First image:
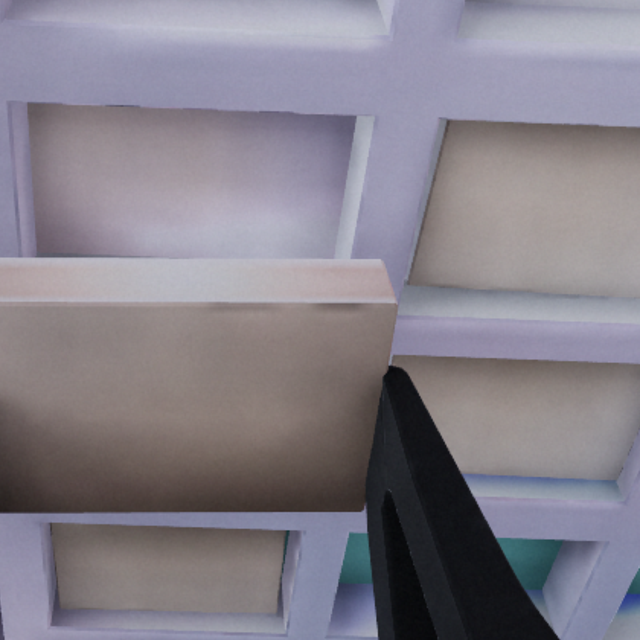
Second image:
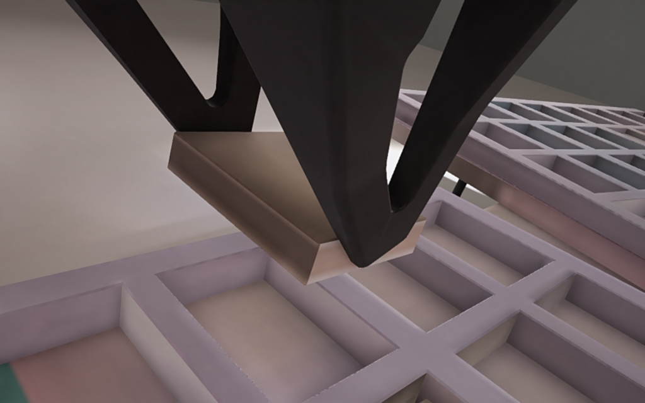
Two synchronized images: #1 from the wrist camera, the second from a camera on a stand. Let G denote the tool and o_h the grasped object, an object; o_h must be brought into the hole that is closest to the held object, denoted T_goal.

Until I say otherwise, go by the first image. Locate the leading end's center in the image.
[181, 365]
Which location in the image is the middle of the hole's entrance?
[188, 216]
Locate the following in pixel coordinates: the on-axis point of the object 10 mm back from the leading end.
[182, 417]
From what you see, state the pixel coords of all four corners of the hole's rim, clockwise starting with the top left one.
[8, 101], [377, 116], [342, 314], [24, 302]
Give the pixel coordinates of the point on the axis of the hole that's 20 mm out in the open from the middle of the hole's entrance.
[186, 297]
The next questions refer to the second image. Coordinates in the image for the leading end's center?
[288, 210]
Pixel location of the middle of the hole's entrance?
[274, 311]
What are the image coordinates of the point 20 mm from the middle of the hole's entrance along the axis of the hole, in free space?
[288, 249]
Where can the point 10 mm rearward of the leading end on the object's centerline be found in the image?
[299, 174]
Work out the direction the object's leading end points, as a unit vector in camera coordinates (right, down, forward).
[-0.29, 0.88, 0.38]
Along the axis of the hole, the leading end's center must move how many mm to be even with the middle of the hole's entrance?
31.5 mm
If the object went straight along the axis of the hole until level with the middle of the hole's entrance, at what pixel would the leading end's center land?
[267, 312]
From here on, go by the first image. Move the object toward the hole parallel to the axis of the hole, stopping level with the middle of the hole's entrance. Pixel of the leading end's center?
[185, 227]
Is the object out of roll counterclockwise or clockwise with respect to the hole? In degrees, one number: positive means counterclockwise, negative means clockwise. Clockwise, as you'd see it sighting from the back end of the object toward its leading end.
1
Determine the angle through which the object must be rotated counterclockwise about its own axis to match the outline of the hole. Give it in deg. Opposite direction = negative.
-1
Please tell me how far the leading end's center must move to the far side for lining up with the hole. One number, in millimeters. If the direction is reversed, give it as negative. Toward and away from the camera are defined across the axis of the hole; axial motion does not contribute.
-2.4
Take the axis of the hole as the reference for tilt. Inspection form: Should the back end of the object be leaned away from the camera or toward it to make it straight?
The back end should be leaned 4° away from the camera.
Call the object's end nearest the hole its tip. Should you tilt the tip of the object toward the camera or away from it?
toward
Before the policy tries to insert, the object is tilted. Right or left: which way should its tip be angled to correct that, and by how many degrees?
Right, 2 degrees
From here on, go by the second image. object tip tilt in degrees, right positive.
-5
